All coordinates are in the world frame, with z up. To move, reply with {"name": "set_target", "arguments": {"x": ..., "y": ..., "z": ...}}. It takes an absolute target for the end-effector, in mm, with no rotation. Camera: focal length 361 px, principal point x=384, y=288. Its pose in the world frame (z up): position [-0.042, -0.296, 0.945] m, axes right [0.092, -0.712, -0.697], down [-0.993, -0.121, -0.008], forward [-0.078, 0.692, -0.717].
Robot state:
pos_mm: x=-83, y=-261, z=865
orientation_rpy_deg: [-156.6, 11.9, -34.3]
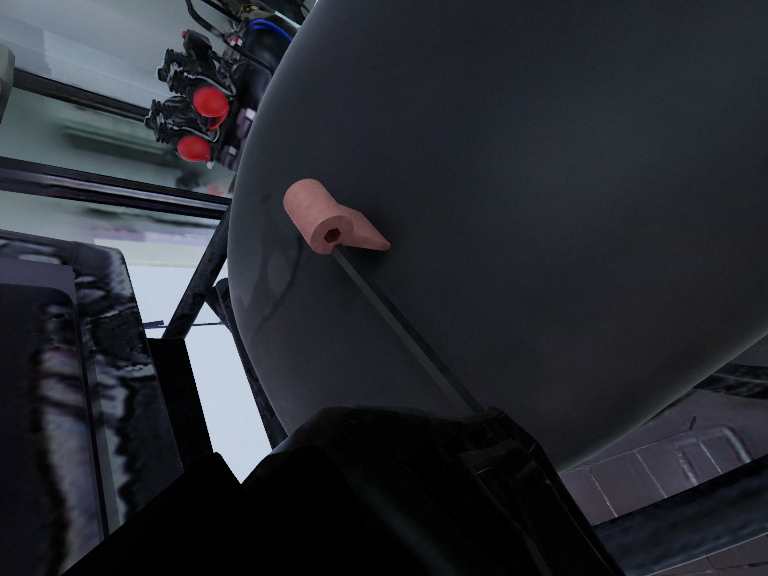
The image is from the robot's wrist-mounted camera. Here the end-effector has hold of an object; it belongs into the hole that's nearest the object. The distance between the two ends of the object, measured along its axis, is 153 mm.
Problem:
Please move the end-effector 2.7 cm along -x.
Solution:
{"name": "set_target", "arguments": {"x": -110, "y": -261, "z": 865}}
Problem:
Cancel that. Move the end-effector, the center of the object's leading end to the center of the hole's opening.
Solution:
{"name": "set_target", "arguments": {"x": -78, "y": -259, "z": 866}}
